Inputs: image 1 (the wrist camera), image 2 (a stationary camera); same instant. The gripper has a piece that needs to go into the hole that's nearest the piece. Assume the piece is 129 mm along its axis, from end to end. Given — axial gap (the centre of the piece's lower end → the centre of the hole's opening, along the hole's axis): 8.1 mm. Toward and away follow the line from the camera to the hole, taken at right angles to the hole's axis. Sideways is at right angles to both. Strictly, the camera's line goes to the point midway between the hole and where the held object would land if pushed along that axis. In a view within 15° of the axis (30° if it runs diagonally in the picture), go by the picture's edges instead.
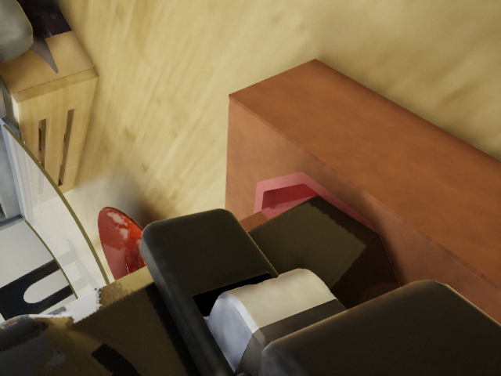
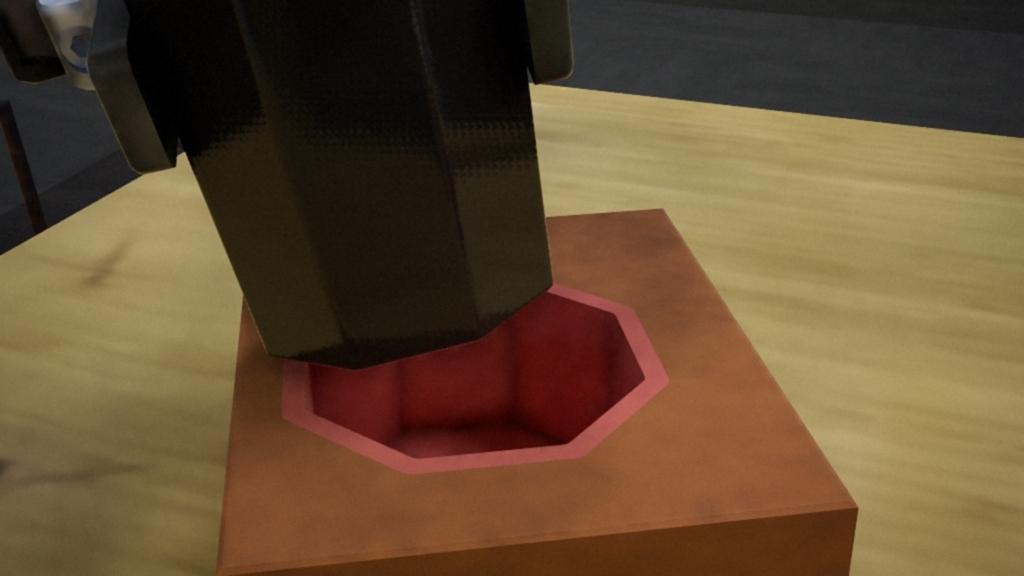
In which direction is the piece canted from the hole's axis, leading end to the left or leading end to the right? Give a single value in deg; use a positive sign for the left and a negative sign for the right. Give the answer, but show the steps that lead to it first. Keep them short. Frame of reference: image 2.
Leading end at [409, 302]
50 mm back along its center line: [338, 27]
If it were straight, that would be at [392, 26]
The difference has a component of 56.0 px to the left
At about 6.19 px/mm, that's 56.0 / 6.19 = 9.0 mm
Its back end leans asin(9.0 / 50) = 10° that way, so its leading end points to the right
=> -10

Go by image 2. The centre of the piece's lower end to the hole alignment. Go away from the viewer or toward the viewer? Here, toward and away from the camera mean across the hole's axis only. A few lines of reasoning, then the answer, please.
Image 2: leading end at [409, 302], hole at [470, 358]
Image 1: leading end at [323, 272], hole at [316, 261]
Let g be the gap along the axis, d the offset away from image 2's camera, and s the offset to the right in image 2
s ≈ -10.4 mm
In image 2 it looks 10.6 mm out along the axis: 0.86 g + 0.51 d + 0.01 s = 10.6
In image 1 it looks 4.0 mm across the axis (down is positive): 0.95 d + 0.3 s = 4.0
Solving: g = 8.0 mm, d = 7.5 mm
=> Toward

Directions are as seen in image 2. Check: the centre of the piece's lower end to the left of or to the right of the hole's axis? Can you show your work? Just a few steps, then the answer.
Leading end at [409, 302], hole at [470, 358]
Gap along the axis ≈ 8.1 mm
Pushed straight in, it lands at [411, 341]
Its miss has a component of 58.0 px to the left
Scale that way ≈ 5.57 px/mm
Offset = 58.0 / 5.57 = 10.4 mm
=> Left

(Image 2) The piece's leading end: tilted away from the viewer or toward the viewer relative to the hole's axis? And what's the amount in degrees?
6 degrees toward

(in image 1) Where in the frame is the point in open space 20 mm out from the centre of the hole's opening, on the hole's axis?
[275, 293]

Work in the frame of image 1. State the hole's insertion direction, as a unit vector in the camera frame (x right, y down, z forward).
[0.75, -0.43, 0.51]

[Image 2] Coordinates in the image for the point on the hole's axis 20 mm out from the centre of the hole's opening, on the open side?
[466, 257]

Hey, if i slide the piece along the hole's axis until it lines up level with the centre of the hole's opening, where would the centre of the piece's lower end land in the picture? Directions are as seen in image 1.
[340, 259]
